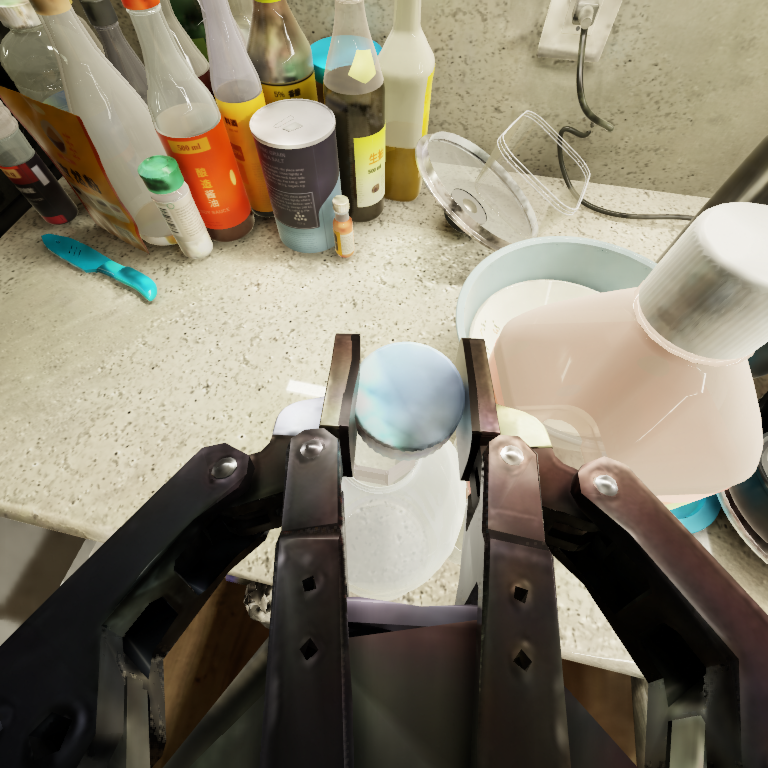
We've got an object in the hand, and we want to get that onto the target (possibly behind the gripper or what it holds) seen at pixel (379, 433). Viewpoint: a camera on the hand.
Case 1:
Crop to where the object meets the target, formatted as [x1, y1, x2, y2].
[330, 300, 550, 520]
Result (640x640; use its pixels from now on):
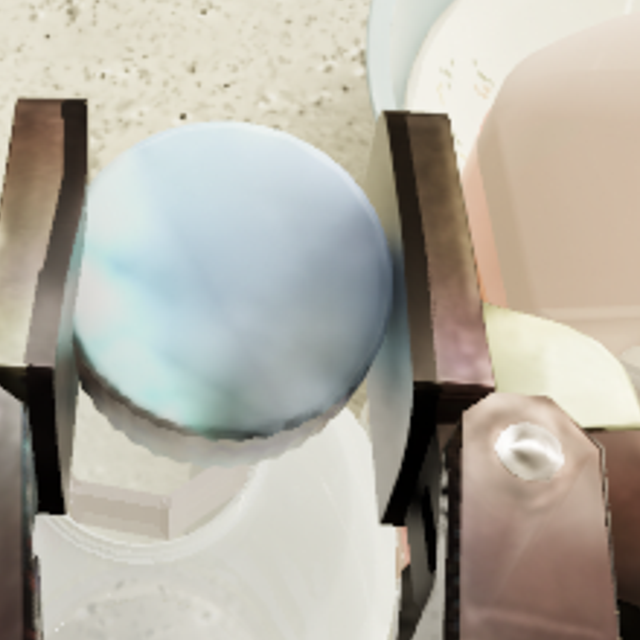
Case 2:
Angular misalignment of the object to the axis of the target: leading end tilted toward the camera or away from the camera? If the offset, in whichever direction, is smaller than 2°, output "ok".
Away
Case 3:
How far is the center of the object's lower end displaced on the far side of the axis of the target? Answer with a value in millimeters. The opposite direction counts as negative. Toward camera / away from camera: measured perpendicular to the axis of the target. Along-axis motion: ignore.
6.4
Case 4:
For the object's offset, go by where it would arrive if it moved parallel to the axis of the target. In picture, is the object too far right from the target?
Yes
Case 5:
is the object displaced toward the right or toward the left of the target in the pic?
toward the right
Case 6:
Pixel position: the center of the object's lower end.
(217, 314)
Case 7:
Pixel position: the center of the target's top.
(142, 387)
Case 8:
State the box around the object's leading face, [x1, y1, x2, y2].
[63, 174, 371, 469]
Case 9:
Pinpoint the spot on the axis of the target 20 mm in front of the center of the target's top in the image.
(141, 302)
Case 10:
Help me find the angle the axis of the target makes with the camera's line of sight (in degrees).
23
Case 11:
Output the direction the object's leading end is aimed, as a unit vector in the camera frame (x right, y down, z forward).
[-0.01, 0.35, 0.94]
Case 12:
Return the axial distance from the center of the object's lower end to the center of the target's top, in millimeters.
5.4
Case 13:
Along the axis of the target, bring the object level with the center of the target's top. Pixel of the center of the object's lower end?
(214, 336)
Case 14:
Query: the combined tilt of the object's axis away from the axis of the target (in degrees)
9
